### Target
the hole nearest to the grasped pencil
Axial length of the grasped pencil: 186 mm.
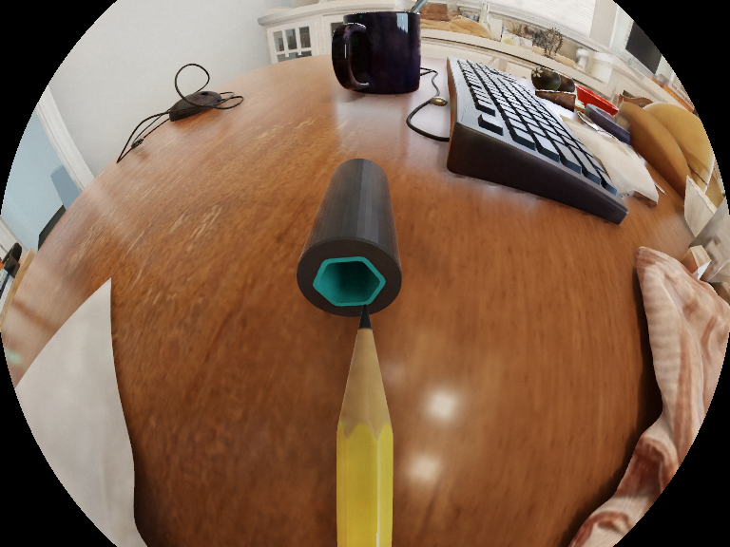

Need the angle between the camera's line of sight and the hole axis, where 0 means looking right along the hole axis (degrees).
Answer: 44°
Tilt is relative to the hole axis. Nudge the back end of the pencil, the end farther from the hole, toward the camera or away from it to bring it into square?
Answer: Toward the camera
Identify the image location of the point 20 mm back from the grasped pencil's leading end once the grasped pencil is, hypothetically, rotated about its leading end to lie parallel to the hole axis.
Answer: [361, 433]
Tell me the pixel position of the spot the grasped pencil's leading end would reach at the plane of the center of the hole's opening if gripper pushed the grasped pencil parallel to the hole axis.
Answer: [365, 290]
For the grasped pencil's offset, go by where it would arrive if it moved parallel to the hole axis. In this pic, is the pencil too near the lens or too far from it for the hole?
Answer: Too far
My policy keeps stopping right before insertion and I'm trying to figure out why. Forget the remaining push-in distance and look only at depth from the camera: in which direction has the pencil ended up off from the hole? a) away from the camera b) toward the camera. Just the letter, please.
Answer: a
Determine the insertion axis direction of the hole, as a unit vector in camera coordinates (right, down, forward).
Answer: [0.02, -0.66, 0.75]
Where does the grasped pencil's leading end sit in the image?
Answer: [365, 303]
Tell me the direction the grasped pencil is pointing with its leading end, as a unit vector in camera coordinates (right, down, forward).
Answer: [0.00, -0.88, 0.48]
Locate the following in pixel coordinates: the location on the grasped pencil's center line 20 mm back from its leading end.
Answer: [364, 435]
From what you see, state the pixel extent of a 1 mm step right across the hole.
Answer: 6.2
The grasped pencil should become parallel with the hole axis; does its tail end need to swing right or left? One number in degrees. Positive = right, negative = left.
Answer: -2
